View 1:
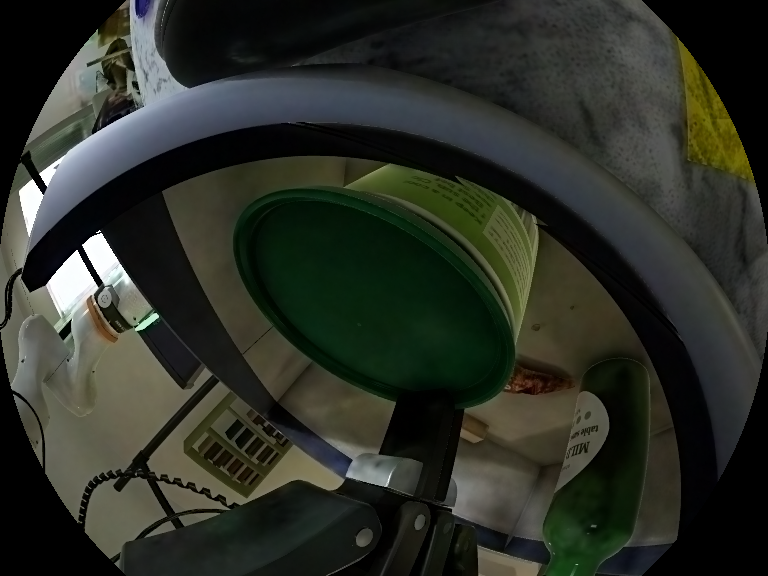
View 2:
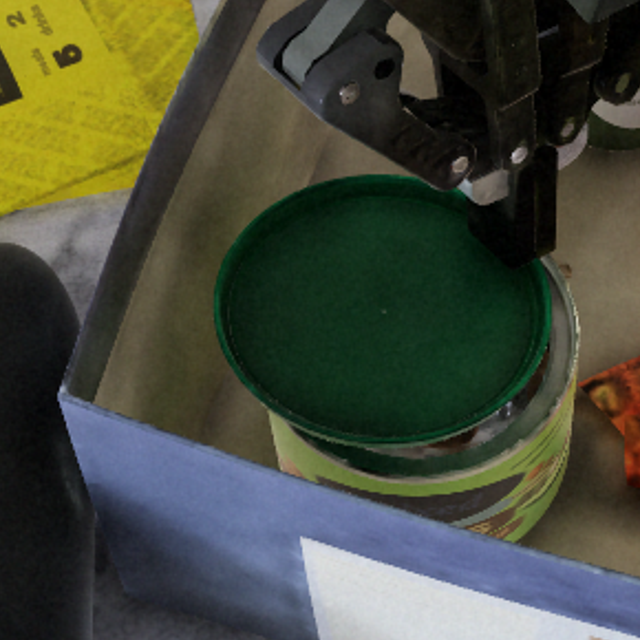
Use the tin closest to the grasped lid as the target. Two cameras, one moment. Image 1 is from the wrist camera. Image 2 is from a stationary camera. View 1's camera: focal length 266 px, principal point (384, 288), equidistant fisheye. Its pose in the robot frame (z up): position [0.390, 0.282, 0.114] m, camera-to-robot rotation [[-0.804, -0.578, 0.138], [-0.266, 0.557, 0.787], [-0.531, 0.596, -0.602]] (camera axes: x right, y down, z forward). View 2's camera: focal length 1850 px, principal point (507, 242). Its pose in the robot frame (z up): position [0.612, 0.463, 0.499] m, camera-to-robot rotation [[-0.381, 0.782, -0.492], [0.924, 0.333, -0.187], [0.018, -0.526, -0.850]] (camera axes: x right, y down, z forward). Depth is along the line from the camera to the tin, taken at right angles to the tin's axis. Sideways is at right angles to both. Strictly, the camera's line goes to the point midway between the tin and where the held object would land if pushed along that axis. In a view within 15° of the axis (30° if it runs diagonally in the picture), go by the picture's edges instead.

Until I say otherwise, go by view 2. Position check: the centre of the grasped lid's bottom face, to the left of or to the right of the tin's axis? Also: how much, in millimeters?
9 mm left
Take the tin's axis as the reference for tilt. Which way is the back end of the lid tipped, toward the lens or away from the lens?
Away from the lens
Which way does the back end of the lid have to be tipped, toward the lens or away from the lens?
Toward the lens
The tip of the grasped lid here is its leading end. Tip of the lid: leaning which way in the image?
Left
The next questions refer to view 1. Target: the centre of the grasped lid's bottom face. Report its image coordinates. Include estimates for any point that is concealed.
(361, 321)
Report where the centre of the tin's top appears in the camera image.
(382, 319)
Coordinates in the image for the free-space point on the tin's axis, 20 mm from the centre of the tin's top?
(346, 363)
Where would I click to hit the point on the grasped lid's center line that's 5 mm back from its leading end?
(352, 334)
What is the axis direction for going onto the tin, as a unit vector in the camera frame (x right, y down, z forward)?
[0.53, -0.60, 0.60]
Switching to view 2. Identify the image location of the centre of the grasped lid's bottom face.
(383, 314)
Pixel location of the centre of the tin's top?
(418, 331)
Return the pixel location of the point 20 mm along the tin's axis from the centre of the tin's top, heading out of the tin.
(416, 293)
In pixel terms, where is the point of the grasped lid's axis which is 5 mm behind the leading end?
(384, 302)
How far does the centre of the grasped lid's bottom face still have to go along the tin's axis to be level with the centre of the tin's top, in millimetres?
10 mm
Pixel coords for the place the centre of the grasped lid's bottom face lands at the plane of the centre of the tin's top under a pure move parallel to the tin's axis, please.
(385, 332)
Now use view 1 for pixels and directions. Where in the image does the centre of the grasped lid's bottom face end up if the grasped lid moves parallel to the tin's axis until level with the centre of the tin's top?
(379, 300)
